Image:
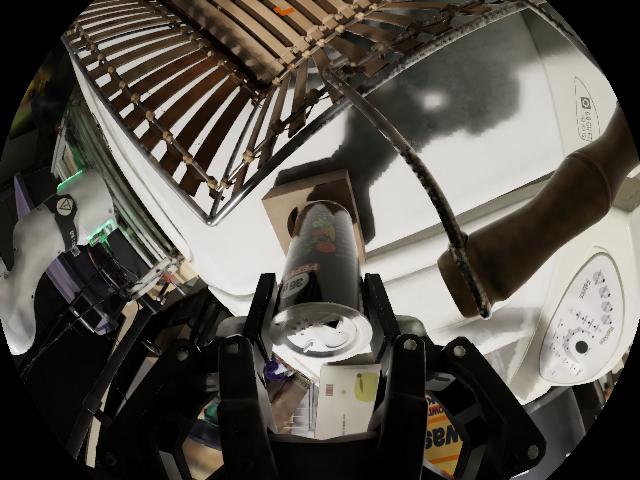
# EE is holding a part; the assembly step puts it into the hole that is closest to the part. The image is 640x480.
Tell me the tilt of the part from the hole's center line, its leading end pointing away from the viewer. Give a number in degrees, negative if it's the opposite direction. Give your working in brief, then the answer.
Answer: If it were straight, the part would be seen about 30° from end-on
It's seen about 28° from end-on
Its tail end leans 30 - 28 = 2° toward the viewer, so its leading end points away from the viewer
Final answer: 2
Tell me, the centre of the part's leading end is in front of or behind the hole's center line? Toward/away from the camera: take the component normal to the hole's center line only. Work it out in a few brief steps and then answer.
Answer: Leading end at (323, 226), hole at (315, 227)
Gap along the axis ≈ 11.7 mm
Pushed straight in, it lands at (325, 218)
Its miss has a component of 10.8 px toward the viewer
Scale that way ≈ 1.15 px/mm
Offset = 10.8 / 1.15 = 9.4 mm
Final answer: in front
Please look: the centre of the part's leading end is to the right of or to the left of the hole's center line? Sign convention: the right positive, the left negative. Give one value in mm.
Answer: 5.9
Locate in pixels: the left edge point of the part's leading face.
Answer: (295, 221)
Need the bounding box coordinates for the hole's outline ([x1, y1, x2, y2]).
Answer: [287, 201, 344, 251]
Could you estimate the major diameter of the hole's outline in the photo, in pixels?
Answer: 57 px
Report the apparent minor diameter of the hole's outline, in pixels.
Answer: 49 px
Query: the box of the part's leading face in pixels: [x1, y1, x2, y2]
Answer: [295, 199, 352, 250]
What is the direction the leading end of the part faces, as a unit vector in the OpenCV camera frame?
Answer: [0.03, -0.51, 0.86]
